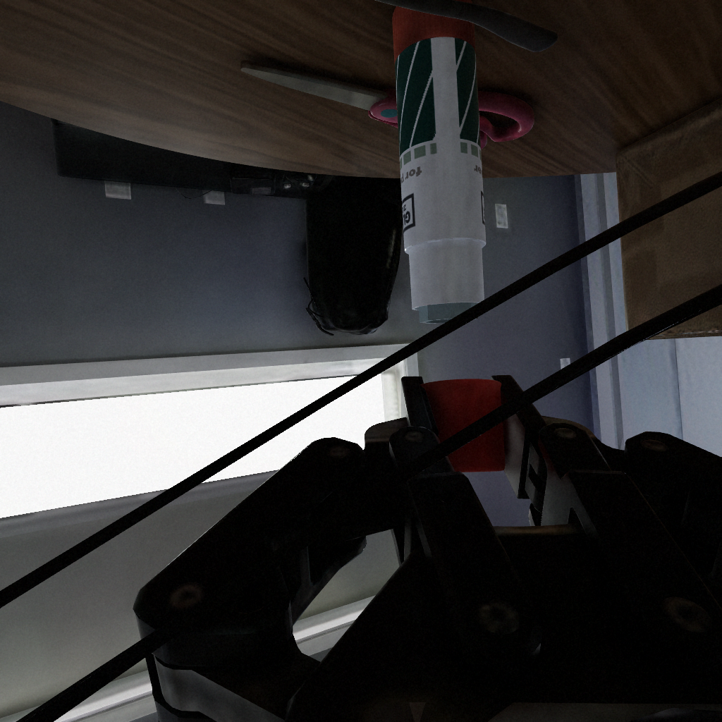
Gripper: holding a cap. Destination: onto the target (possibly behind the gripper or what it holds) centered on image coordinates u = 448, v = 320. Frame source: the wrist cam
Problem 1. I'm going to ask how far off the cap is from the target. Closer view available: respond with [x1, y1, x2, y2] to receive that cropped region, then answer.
[330, 270, 560, 500]
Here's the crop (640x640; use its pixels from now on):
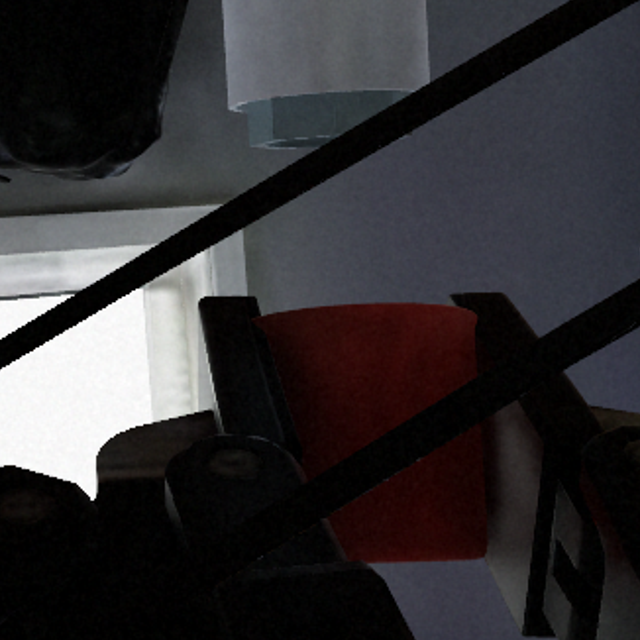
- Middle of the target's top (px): x=330, y=141
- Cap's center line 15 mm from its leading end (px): x=365, y=455
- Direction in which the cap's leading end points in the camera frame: [-0.02, -0.98, 0.20]
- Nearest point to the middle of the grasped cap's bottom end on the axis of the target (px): x=339, y=319
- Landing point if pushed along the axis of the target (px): x=347, y=136
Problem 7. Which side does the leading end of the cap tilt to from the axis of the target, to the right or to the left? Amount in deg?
0°
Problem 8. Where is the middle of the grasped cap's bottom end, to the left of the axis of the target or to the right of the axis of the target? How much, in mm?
2.0 mm right
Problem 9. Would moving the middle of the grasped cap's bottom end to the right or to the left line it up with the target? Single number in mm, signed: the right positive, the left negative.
-2.0
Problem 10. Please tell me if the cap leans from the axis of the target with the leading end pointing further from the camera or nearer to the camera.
Further
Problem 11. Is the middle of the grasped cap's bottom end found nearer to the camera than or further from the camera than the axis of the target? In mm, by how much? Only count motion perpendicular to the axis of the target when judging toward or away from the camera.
Hard to tell from this view: somewhere between 12.0 mm nearer and 2.0 mm further. I'd look again from closer, or from another side.
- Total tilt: 11°
